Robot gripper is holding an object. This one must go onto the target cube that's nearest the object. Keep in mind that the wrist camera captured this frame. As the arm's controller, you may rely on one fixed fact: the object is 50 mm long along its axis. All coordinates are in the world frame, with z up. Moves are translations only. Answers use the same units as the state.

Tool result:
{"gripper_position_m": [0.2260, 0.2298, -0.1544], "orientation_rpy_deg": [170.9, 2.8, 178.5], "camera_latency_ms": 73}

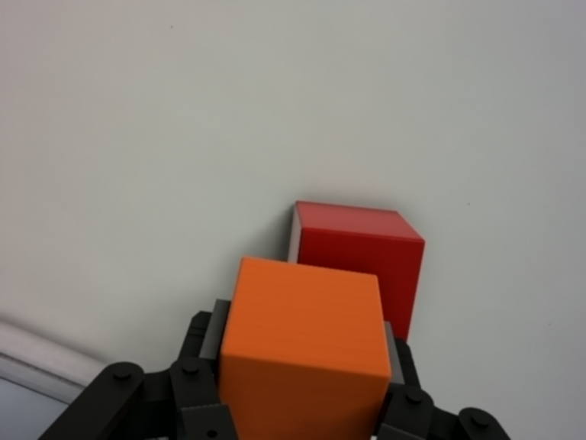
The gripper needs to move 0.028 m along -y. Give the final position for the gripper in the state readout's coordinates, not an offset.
[0.2260, 0.2018, -0.1544]
